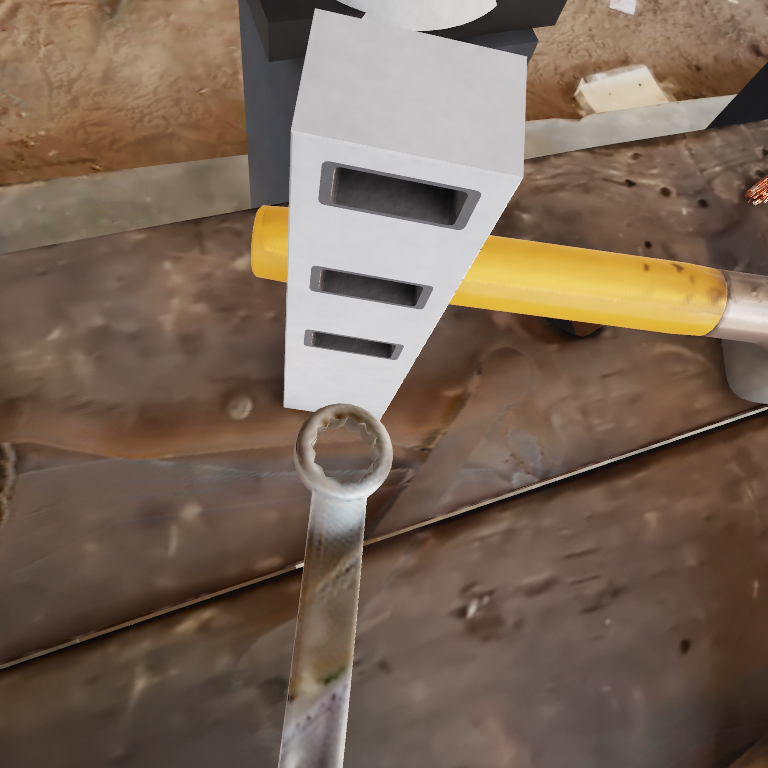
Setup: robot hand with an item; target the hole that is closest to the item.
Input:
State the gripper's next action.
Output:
Tilt the item's rear end 3 deg farther from the camera, pivoting on its leading end. Roll it 3 deg counterclockwise, as seen from its rear end. Move the item 1.7 mm right and 5.7 mm closer to the camera. Then slide it straight in.

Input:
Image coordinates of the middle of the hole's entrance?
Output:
(370, 288)

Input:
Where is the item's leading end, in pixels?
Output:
(347, 408)

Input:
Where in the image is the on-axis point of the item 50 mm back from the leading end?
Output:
(317, 637)

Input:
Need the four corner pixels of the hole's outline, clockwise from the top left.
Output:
(321, 268), (424, 286), (414, 306), (318, 290)

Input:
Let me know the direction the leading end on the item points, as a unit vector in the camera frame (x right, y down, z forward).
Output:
[0.10, -0.92, 0.38]

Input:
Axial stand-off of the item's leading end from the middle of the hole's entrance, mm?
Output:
29.2 mm

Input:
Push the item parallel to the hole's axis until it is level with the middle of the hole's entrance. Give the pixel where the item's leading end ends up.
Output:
(361, 298)

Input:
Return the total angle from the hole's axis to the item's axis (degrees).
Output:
3 deg
